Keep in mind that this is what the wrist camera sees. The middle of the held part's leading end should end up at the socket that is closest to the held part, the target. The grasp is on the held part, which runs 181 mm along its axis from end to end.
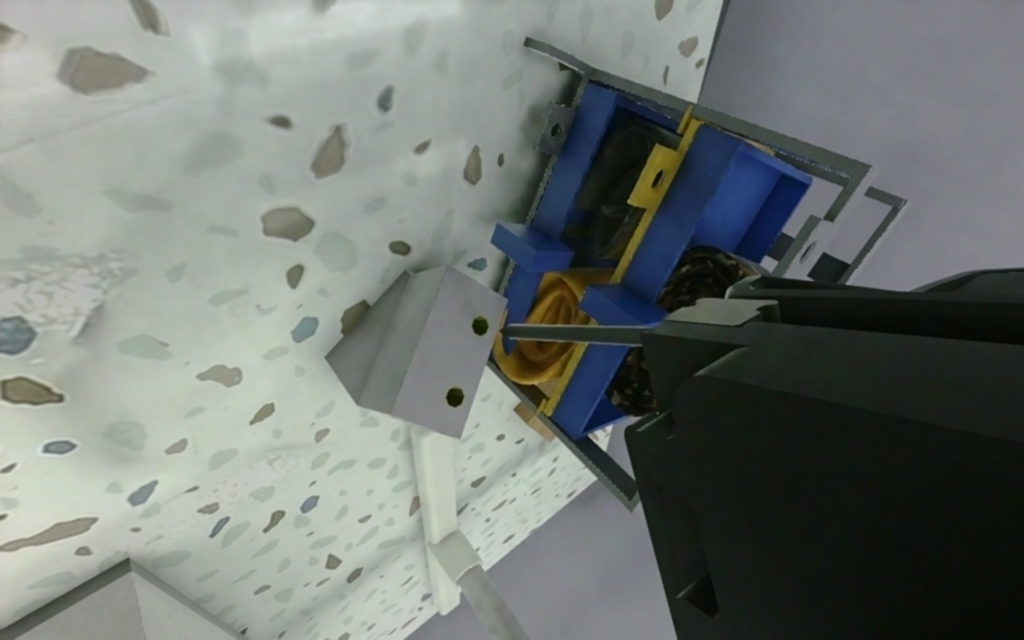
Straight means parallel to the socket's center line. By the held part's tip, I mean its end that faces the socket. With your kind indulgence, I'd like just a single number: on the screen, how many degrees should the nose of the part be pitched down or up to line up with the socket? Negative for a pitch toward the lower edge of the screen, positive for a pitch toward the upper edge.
-3.2°

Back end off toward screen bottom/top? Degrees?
Toward screen bottom, 3.2°

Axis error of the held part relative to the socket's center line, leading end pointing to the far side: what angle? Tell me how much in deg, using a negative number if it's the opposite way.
-1.4

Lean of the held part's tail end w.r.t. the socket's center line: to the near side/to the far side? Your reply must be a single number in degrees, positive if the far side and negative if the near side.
+1.4

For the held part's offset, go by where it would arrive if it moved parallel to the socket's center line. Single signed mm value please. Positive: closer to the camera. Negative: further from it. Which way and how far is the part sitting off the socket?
-2.8

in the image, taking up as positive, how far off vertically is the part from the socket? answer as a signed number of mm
-3.0 mm

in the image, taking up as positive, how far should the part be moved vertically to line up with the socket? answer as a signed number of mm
+3.0 mm
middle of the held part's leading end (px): x=500, y=331
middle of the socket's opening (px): x=480, y=326
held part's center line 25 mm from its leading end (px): x=536, y=332
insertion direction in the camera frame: [-0.60, 0.05, 0.80]
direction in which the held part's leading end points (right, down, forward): [-0.62, 0.00, 0.79]
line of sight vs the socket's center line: 33.0°
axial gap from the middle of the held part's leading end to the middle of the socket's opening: 12.6 mm
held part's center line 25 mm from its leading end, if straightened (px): x=535, y=329
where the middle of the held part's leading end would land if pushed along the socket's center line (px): x=485, y=331
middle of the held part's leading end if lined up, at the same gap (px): x=495, y=324
